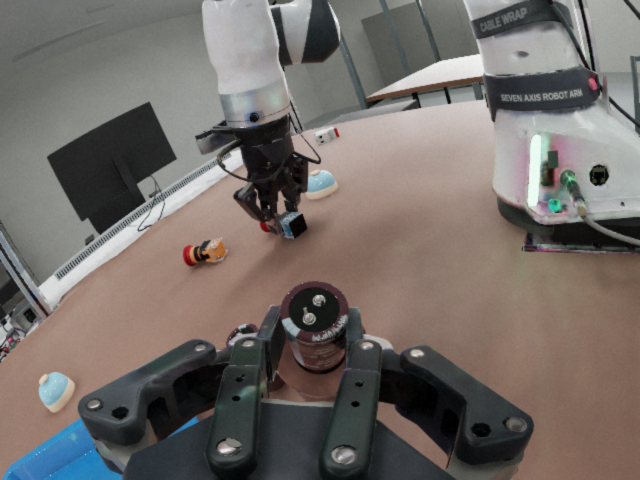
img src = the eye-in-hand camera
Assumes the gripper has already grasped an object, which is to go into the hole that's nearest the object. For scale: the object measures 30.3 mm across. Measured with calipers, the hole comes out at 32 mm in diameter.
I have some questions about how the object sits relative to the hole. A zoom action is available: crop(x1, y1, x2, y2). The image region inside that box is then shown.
crop(240, 260, 370, 390)
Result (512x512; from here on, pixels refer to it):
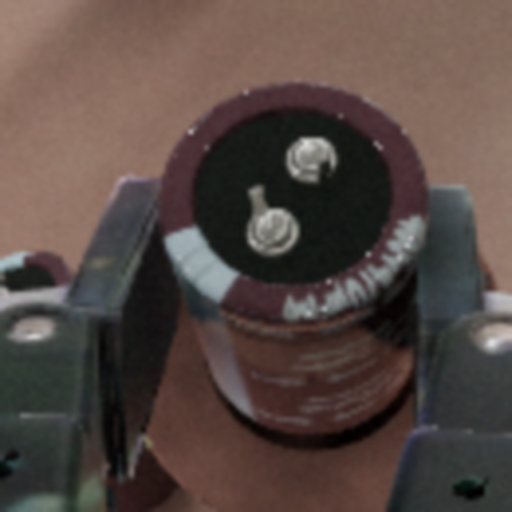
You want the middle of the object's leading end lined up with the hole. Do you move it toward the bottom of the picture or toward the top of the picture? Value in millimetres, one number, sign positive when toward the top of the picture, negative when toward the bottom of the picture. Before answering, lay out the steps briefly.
Leading end at (311, 336), hole at (313, 343)
Gap along the axis ≈ 5.1 mm
Pushed straight in, it lands at (313, 342)
Its miss has a component of 0.8 px toward the top of the picture
Scale that way ≈ 6.63 px/mm
Offset = 0.8 / 6.63 = 0.1 mm
Answer: -0.1
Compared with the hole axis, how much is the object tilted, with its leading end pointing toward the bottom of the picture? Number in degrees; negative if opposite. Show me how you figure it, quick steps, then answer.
Leading end at (311, 336)
30 mm back along its center line: (299, 249)
If it were straight, that would be at (301, 288)
The difference has a component of 39.3 px toward the top of the picture
At about 7.97 px/mm, that's 39.3 / 7.97 = 4.9 mm
Its tail end leans asin(4.9 / 30) = 9° that way, so its leading end points toward the bottom of the picture
Answer: 9
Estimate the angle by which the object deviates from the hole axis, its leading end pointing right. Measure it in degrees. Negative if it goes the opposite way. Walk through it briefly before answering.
Leading end at (311, 336)
30 mm back along its center line: (299, 249)
If it were straight, that would be at (301, 288)
The difference has a component of 2.3 px left
At about 8.31 px/mm, that's 2.3 / 8.31 = 0.3 mm
Its tail end leans asin(0.3 / 30) = 1° that way, so its leading end points right
Answer: 1
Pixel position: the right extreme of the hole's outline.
(423, 341)
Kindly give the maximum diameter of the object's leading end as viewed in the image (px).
213
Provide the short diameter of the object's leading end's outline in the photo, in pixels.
195
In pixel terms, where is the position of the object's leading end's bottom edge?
(310, 437)
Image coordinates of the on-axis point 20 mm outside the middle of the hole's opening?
(307, 315)
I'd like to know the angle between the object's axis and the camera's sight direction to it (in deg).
21
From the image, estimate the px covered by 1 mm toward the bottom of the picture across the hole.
6.6
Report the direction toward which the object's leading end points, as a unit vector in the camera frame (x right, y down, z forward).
[0.05, 0.64, 0.77]
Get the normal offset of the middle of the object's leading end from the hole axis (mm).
0.1
